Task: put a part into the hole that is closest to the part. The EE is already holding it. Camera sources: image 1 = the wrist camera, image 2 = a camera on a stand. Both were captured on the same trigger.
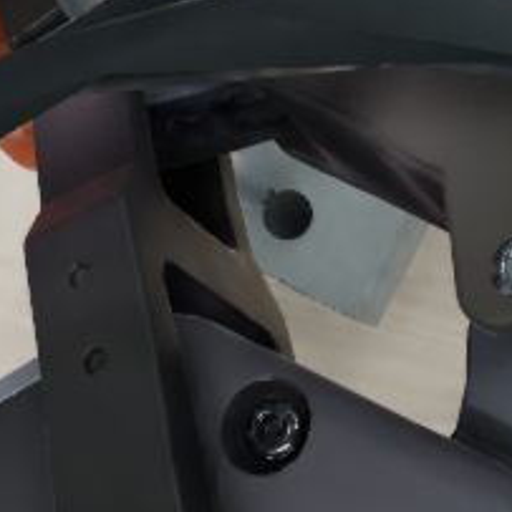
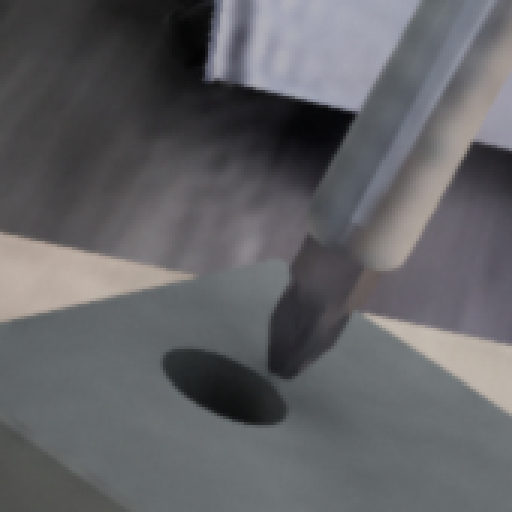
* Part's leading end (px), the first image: (268, 196)
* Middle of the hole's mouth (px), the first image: (287, 214)
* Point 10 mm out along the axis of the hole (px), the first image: (278, 208)
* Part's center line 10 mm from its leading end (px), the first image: (254, 189)
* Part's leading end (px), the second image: (279, 373)
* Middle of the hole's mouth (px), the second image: (225, 386)
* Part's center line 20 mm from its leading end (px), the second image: (382, 187)
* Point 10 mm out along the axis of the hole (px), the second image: (275, 293)
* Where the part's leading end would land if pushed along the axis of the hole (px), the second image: (273, 385)
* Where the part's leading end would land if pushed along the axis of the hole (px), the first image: (269, 197)
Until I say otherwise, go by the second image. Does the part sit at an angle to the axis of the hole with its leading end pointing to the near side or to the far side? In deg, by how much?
5.3° to the near side
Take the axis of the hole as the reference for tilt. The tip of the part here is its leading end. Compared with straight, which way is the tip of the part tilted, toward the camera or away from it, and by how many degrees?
Toward the camera, 5.3°
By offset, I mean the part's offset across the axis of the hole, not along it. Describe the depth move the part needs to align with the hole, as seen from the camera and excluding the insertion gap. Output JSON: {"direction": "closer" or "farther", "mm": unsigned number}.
{"direction": "closer", "mm": 4.8}
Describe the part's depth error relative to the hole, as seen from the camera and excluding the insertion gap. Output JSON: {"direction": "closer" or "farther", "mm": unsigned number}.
{"direction": "farther", "mm": 4.8}
